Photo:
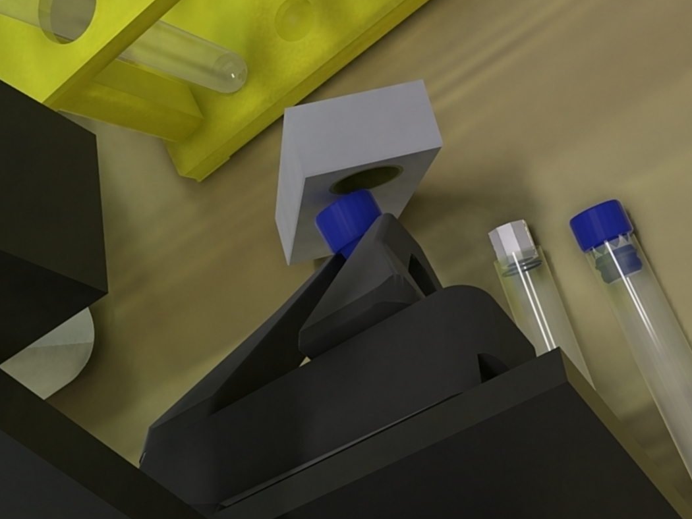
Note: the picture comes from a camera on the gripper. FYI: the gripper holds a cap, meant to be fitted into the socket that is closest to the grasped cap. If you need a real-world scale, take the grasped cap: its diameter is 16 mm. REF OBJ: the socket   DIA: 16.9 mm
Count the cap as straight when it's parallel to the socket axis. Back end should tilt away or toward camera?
toward
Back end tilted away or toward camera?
away
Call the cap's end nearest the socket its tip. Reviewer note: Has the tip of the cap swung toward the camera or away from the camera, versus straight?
The tip has swung 4° toward the camera.
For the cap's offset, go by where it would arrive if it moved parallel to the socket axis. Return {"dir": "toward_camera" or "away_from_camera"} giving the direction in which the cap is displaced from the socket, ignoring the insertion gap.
{"dir": "away_from_camera"}
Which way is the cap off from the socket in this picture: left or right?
left
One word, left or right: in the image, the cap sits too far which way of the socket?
left
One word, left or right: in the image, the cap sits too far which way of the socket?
left
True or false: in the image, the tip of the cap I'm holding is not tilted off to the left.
False
